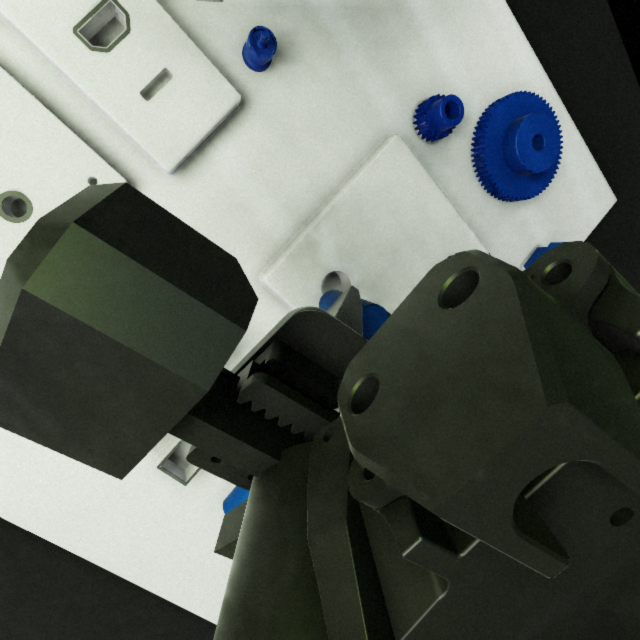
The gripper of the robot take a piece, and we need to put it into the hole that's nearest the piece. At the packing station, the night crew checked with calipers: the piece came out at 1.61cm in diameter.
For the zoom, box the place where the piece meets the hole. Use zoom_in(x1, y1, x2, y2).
zoom_in(270, 230, 400, 360)
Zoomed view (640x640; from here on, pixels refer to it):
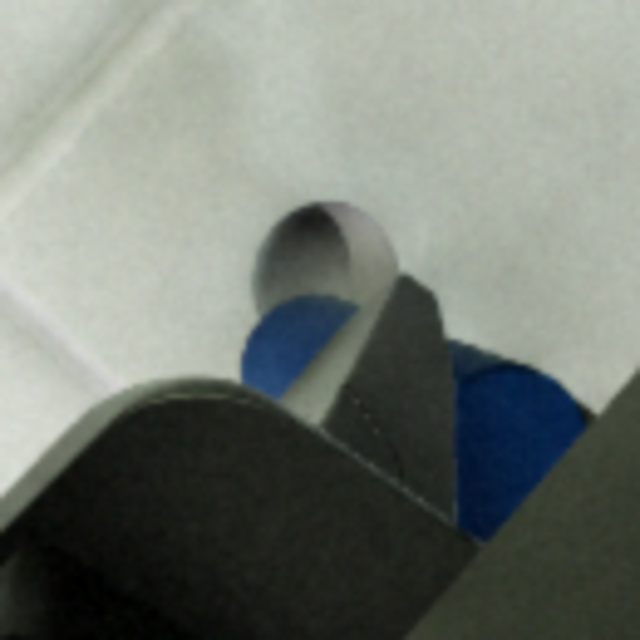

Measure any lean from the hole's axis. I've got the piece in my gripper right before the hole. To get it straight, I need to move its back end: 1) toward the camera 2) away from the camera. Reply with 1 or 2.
2

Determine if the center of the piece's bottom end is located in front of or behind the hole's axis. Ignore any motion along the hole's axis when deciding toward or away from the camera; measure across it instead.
in front

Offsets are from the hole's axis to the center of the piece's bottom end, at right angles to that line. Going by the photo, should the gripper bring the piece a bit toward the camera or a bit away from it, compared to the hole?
A bit away from the camera, 0.9 mm.

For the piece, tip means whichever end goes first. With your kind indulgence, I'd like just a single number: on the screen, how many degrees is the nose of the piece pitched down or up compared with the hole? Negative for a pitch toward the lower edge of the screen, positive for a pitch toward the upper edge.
+2.2°

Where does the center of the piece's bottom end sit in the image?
[311, 368]

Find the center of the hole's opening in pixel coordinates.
[327, 280]

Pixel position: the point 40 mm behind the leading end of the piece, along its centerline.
[461, 440]

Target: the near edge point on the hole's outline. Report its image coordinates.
[257, 259]

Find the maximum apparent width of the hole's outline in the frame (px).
157 px

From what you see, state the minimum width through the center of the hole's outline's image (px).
144 px

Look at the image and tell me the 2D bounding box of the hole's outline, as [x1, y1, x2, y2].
[254, 202, 399, 358]

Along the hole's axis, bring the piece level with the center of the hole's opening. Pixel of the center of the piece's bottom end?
[296, 363]

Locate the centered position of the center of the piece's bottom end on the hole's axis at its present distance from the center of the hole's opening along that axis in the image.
[343, 284]
